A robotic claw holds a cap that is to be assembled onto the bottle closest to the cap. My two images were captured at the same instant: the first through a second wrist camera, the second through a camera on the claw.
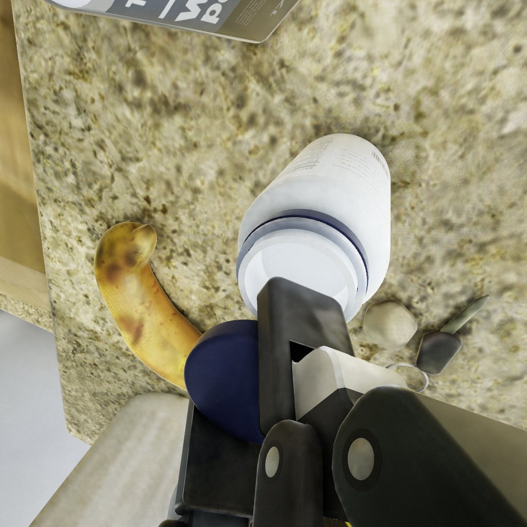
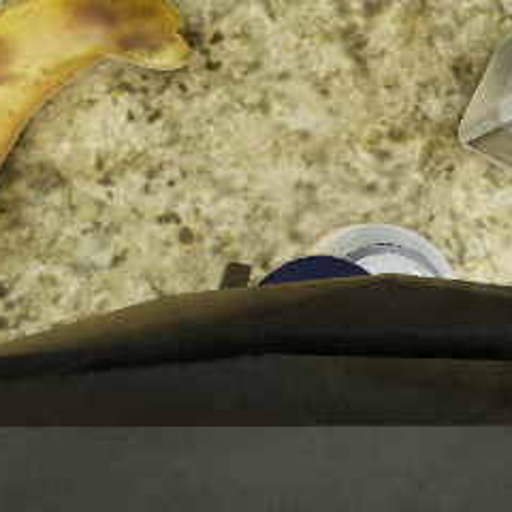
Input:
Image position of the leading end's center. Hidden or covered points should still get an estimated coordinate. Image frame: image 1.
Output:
[259, 377]
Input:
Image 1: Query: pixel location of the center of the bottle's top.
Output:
[294, 290]
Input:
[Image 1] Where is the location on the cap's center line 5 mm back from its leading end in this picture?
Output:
[254, 392]
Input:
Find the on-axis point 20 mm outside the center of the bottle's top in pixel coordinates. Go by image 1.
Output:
[274, 337]
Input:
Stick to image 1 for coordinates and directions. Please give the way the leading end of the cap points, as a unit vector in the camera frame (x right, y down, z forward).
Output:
[0.25, -0.47, 0.85]
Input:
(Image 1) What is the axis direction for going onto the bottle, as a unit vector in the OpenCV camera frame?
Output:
[0.30, -0.48, 0.83]
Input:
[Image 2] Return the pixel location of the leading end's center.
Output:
[317, 336]
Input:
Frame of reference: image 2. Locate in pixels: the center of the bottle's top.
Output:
[387, 318]
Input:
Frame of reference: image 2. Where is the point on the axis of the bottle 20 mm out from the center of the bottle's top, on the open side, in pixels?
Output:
[397, 329]
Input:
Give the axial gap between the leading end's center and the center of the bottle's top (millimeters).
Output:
16 mm
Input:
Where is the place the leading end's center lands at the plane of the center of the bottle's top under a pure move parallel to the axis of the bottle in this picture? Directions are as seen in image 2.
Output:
[316, 327]
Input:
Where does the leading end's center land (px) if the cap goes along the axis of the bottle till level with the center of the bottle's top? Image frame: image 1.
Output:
[276, 337]
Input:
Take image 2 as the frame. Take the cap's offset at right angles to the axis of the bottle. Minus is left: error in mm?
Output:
-19 mm
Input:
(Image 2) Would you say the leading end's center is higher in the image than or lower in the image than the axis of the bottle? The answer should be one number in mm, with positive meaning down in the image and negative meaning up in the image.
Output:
2
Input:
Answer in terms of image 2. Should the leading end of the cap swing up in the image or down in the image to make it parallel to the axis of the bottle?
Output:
Down
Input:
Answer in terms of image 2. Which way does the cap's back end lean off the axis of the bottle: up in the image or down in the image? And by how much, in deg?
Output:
Down, 2.3°
